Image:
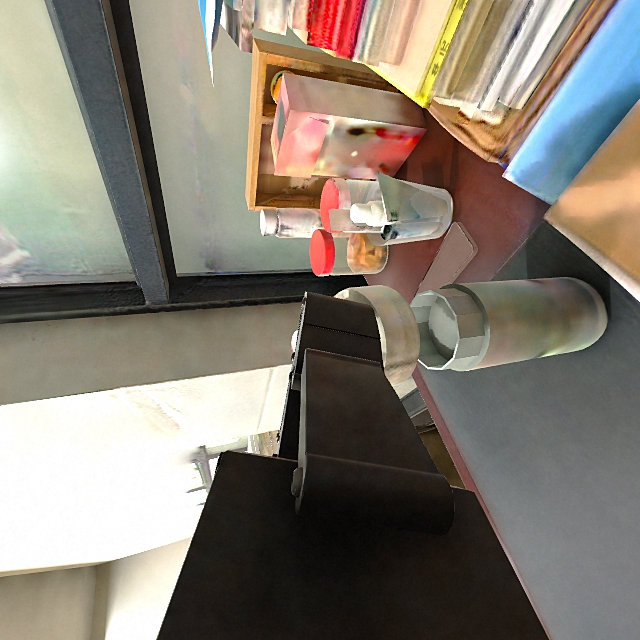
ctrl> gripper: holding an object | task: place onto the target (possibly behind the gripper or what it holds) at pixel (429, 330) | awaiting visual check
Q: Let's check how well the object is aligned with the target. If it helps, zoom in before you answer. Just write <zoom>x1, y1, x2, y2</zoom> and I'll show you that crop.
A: <zoom>280, 190, 530, 440</zoom>
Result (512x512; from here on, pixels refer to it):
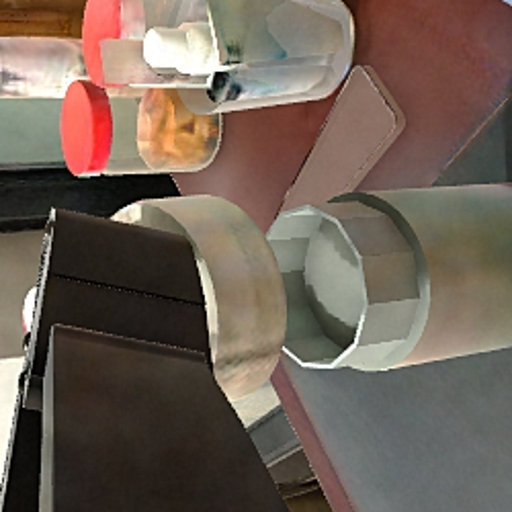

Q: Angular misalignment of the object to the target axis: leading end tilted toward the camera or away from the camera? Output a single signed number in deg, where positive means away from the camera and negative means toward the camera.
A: 11

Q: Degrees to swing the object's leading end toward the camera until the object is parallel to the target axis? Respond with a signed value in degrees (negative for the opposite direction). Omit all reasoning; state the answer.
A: 11

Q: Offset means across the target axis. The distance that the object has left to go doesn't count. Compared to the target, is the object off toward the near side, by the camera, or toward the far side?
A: Toward the near side, 9.7 mm.

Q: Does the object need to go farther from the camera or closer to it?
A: Farther from the camera, by 9.7 mm.
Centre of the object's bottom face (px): (204, 298)
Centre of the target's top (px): (305, 287)
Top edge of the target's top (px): (293, 207)
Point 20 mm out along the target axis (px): (254, 293)
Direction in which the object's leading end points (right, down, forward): [0.85, -0.10, 0.52]
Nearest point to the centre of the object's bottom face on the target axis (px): (189, 301)
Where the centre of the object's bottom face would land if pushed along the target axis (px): (324, 284)
